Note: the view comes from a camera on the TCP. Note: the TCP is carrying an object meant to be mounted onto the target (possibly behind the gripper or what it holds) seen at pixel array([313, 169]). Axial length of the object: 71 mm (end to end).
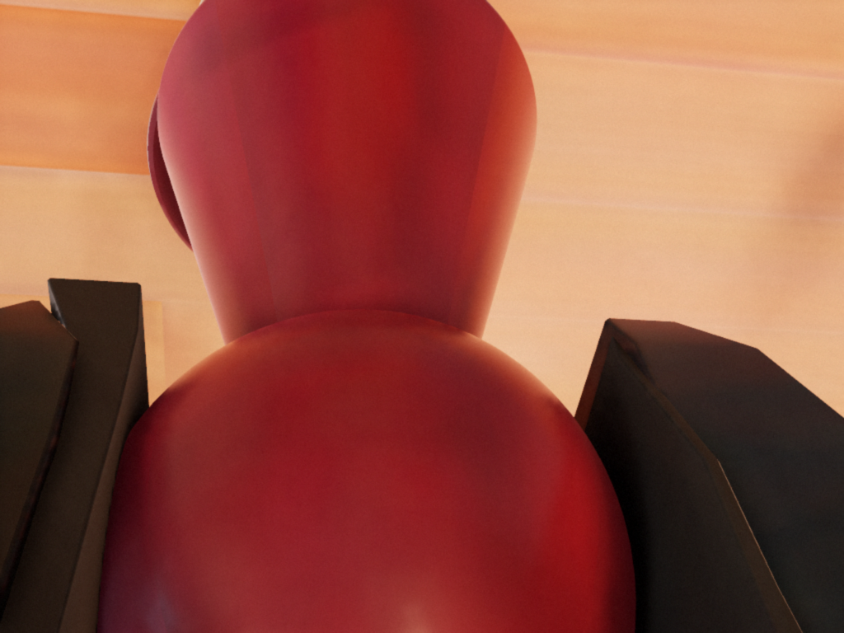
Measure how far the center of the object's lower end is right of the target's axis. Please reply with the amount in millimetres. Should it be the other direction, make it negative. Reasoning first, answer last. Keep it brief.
Leading end at (350, 131), target at (313, 169)
Gap along the axis ≈ 15.6 mm
Pushed straight on, it lands at (346, 81)
Its miss has a component of 35.4 px right
Scale that way ≈ 8.25 px/mm
Offset = 35.4 / 8.25 = 4.3 mm
So: 4.3
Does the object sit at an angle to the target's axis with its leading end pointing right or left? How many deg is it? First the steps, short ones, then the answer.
Leading end at (350, 131)
50 mm back along its center line: (360, 518)
If it were straight, that would be at (373, 456)
The difference has a component of 13.0 px left
At about 16.66 px/mm, that's 13.0 / 16.66 = 0.8 mm
Its tail end leans asin(0.8 / 50) = 1° that way, so its leading end points right
So: 1° right
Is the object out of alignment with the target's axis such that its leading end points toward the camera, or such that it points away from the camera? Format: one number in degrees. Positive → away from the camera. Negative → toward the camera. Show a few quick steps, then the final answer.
If it were straight, the object would be seen about 22° from end-on
It's seen about 28° from end-on
Its tail end leans 28 - 22 = 6° away from the camera, so its leading end points toward the camera
So: -6
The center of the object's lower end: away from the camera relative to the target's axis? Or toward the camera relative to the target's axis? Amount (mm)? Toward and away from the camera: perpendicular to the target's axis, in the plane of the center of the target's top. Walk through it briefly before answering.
Leading end at (350, 131), target at (313, 169)
Gap along the axis ≈ 15.6 mm
Pushed straight on, it lands at (346, 81)
Its miss has a component of 88.4 px toward the camera
Scale that way ≈ 7.8 px/mm
Offset = 88.4 / 7.8 = 11.3 mm
So: 11.3 mm toward
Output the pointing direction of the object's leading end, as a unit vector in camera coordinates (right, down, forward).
[-0.07, -0.64, 0.77]
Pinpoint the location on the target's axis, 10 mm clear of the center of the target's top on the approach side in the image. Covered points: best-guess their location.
(312, 205)
